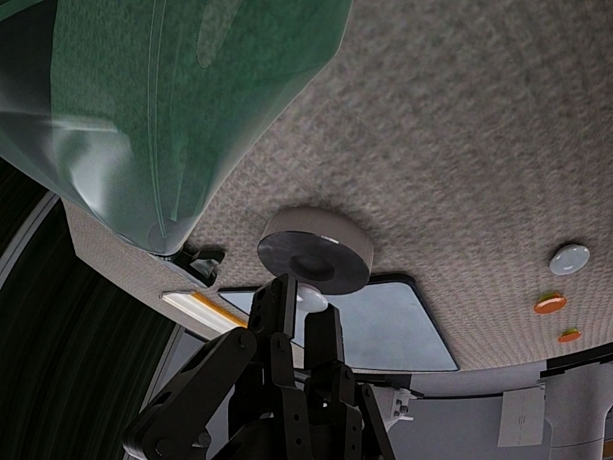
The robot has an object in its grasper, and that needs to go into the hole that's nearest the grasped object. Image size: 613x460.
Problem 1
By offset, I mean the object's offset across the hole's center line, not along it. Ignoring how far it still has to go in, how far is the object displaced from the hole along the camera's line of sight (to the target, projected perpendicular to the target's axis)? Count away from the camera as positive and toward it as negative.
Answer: -3 mm
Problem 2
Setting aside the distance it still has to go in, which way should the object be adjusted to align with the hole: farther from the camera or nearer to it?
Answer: Farther
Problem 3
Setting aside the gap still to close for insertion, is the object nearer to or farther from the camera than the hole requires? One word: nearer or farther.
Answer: nearer
